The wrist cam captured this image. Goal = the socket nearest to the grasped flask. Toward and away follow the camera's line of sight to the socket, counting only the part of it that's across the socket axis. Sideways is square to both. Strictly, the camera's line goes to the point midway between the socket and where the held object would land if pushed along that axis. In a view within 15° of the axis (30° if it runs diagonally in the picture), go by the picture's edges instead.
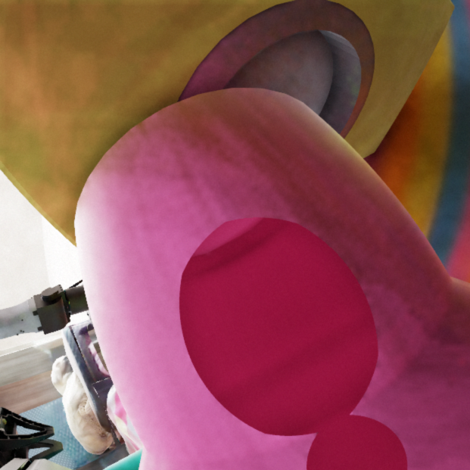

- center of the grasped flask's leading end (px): x=209, y=203
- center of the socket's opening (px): x=293, y=132
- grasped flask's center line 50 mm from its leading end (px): x=323, y=408
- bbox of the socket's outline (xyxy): [195, 29, 361, 208]
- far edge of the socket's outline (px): x=309, y=169
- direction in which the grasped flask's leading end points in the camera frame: [-0.46, -0.81, 0.37]
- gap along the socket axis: 5.5 mm
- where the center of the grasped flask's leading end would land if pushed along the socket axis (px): x=197, y=187
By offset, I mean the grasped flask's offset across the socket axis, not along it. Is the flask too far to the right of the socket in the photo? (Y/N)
N
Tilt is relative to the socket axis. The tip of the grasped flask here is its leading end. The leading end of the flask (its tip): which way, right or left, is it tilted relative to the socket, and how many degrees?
Right, 6°
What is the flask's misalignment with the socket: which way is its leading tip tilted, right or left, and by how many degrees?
Right, 6 degrees
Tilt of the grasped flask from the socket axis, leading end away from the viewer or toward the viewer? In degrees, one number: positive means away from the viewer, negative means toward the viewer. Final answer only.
6
